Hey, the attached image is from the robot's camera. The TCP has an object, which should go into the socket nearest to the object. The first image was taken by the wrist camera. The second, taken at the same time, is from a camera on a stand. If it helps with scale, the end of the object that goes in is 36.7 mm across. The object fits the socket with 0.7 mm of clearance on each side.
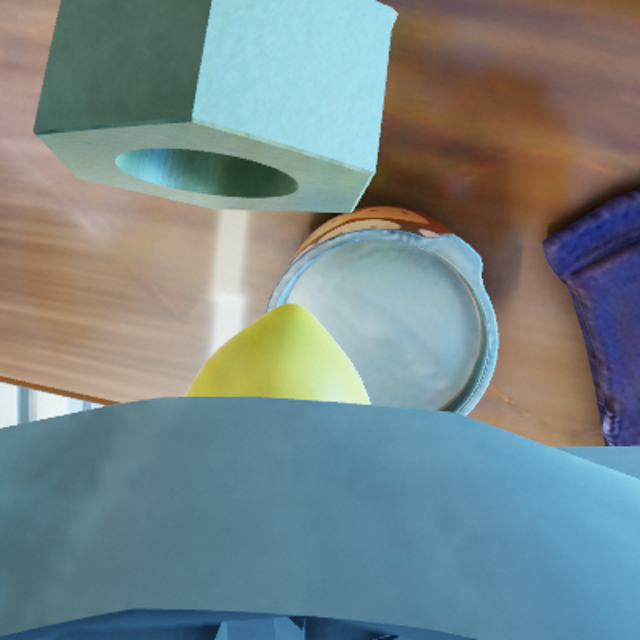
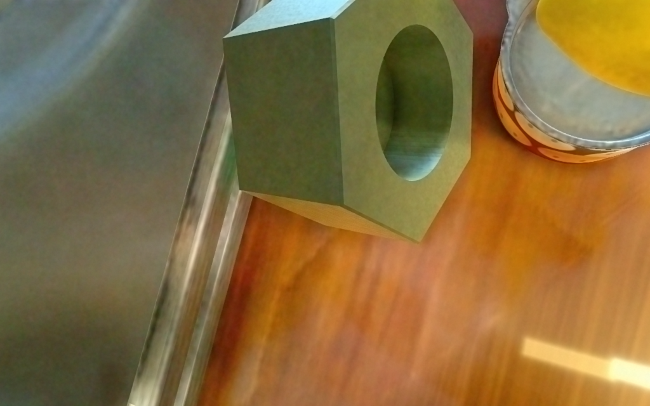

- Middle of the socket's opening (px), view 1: (206, 175)
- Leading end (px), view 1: (293, 303)
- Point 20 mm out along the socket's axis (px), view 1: (192, 270)
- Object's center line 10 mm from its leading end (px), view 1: (286, 352)
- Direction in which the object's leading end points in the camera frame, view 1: [0.13, -0.99, 0.07]
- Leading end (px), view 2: (537, 14)
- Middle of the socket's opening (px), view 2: (419, 105)
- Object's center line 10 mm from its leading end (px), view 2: (587, 5)
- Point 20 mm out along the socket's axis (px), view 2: (499, 103)
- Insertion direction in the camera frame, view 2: [-0.75, -0.12, 0.65]
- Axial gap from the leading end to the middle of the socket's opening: 23.9 mm
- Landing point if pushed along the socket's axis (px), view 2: (438, 29)
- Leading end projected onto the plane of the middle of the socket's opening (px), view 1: (309, 188)

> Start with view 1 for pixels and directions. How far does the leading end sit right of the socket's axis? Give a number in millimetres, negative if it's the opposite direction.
21.1

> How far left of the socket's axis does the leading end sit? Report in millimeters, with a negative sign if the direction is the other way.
-21.1

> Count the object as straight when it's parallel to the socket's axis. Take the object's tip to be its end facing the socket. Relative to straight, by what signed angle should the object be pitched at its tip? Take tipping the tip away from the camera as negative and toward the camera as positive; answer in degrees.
+4°

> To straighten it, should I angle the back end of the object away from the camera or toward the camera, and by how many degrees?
Away from the camera, 4 degrees

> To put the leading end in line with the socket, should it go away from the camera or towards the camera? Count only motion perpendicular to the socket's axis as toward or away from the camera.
Away

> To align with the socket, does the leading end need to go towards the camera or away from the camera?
Away
